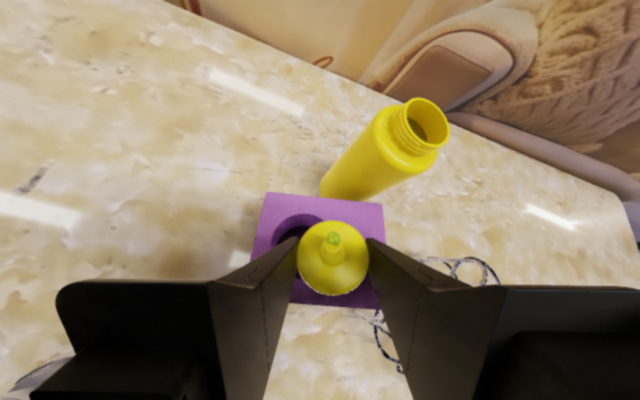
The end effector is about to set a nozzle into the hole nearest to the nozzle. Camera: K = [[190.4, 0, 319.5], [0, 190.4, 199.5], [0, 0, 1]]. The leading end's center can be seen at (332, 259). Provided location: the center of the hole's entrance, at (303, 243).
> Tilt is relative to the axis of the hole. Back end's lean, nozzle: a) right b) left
b

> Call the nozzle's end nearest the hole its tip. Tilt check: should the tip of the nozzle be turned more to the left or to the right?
left

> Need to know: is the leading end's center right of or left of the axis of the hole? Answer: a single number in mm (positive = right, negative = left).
17

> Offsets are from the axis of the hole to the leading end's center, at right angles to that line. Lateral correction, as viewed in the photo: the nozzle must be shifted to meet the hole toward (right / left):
Left

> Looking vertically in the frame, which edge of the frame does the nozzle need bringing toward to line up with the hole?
The top edge

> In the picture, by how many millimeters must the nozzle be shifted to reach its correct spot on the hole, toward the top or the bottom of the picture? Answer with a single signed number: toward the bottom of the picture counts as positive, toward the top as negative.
-12 mm

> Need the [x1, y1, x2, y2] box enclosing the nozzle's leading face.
[299, 227, 365, 295]

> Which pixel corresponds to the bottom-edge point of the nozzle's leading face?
(333, 296)

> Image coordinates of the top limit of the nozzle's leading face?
(331, 227)

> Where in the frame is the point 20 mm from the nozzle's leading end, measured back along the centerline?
(332, 251)

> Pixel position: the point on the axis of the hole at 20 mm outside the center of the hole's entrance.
(304, 234)

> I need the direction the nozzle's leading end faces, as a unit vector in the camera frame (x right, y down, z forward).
[0.05, 0.45, 0.89]

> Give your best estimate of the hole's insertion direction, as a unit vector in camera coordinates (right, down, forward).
[-0.10, 0.46, 0.88]

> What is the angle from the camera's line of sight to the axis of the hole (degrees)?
15 degrees

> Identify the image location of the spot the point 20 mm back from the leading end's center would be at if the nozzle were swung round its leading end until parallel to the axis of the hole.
(338, 251)

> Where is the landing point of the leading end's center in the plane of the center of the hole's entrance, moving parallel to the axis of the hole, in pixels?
(329, 262)

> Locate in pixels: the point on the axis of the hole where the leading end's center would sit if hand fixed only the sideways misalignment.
(304, 238)
